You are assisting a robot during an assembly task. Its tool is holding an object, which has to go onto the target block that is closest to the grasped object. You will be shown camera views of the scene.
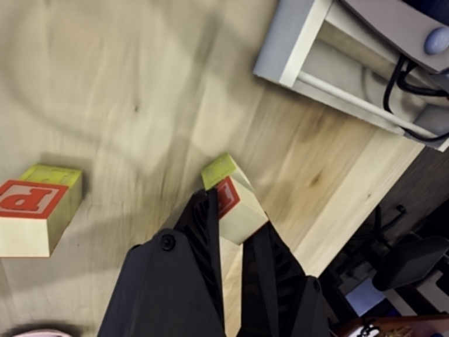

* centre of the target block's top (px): (231, 191)
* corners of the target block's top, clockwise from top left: (205, 190), (236, 168), (255, 191), (227, 211)
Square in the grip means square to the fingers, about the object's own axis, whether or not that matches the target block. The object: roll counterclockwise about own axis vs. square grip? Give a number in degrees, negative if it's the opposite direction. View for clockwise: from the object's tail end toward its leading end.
-8
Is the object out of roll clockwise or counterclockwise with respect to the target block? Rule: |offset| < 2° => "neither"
counterclockwise
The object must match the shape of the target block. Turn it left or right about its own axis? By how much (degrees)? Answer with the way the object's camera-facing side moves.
11° right
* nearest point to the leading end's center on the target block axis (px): (233, 196)
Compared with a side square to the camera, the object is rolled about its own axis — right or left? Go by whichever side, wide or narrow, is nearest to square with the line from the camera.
left
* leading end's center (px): (228, 197)
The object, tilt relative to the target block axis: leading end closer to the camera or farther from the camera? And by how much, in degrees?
1° farther
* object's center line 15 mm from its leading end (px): (233, 210)
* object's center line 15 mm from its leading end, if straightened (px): (234, 210)
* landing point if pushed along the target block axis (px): (226, 192)
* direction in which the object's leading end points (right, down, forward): [-0.22, -0.49, 0.84]
